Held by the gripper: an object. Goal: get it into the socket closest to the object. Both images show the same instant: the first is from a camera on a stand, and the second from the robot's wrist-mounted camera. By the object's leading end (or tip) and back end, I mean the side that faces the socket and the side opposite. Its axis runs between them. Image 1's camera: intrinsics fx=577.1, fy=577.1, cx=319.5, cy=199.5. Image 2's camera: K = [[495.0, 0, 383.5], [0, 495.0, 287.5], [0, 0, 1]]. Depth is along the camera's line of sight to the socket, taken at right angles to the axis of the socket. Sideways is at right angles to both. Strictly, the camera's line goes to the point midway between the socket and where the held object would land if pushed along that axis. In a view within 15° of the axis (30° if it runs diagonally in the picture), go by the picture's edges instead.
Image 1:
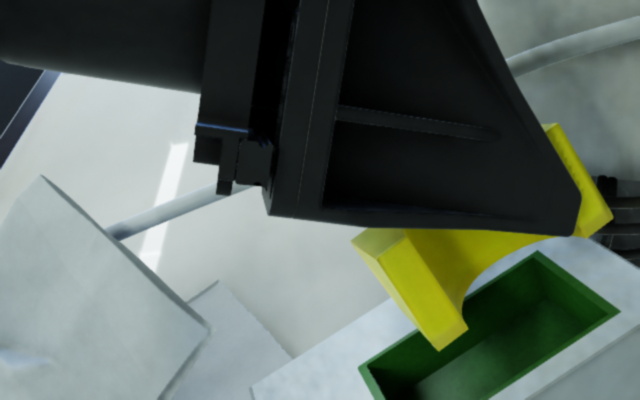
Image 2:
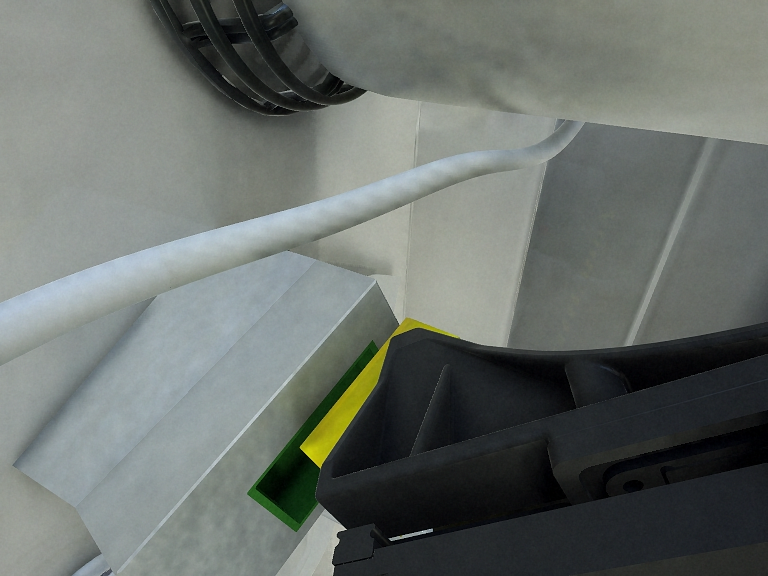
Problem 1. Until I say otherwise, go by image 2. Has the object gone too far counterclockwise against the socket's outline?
Yes
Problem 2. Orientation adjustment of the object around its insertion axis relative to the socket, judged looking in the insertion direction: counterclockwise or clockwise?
clockwise
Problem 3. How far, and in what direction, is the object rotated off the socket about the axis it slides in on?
2 degrees counterclockwise
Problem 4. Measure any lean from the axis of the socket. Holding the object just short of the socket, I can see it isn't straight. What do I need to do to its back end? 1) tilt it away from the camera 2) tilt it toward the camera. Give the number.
1
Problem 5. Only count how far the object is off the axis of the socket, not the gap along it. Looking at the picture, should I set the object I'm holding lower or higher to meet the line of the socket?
lower
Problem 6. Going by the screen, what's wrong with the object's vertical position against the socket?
It's high
